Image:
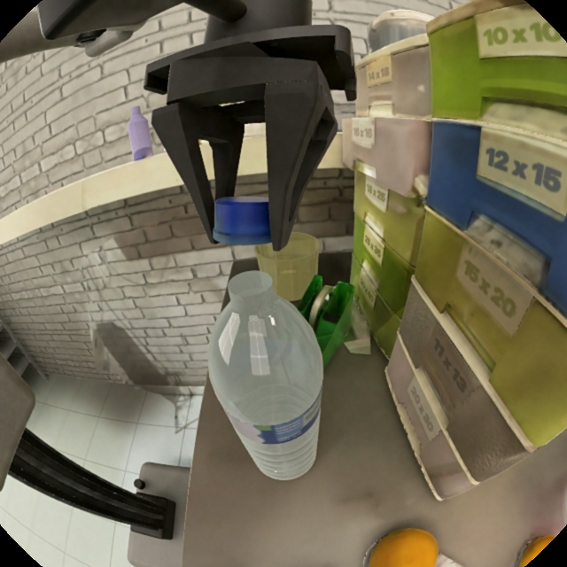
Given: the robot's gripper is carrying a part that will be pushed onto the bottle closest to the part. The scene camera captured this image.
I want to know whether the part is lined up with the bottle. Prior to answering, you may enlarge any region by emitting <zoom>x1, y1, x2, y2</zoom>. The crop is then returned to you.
<zoom>150, 160, 320, 330</zoom>
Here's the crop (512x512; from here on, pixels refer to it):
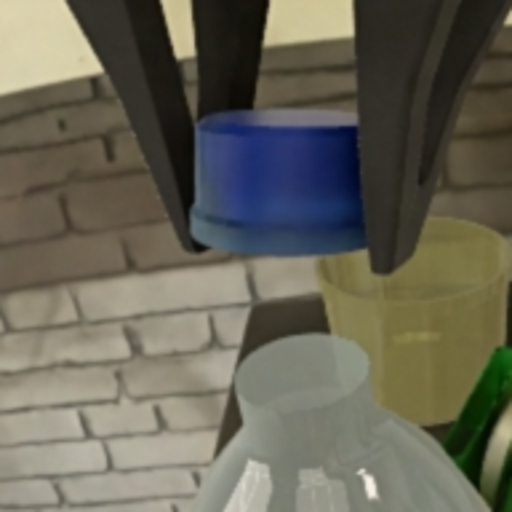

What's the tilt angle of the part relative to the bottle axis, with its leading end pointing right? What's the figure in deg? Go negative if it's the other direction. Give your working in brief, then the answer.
Leading end at (290, 228)
20 mm back along its center line: (292, 116)
If it were straight, that would be at (274, 121)
The difference has a component of 18.9 px right
At about 5.89 px/mm, that's 18.9 / 5.89 = 3.2 mm
Its top leans asin(3.2 / 20) = 9° that way, so its leading end points left
=> -9

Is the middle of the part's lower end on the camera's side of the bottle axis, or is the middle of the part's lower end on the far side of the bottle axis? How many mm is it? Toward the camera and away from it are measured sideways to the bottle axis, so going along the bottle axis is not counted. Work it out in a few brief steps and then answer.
Leading end at (290, 228), bottle at (301, 369)
Gap along the axis ≈ 26.5 mm
Pushed straight on, it lands at (310, 354)
Its miss has a component of 13.8 px away from the camera
Scale that way ≈ 2.8 px/mm
Offset = 13.8 / 2.8 = 4.9 mm
=> 4.9 mm to the far side

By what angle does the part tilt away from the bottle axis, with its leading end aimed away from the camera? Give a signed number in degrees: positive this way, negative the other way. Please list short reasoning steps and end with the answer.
If it were straight, the part would be seen about 67° from end-on
It's seen about 76° from end-on
Its top leans 76 - 67 = 9° away from the camera, so its leading end points towards the camera
=> -9
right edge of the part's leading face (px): (388, 229)
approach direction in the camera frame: [0.07, 0.82, 0.56]
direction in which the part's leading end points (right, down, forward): [-0.06, 0.91, 0.41]
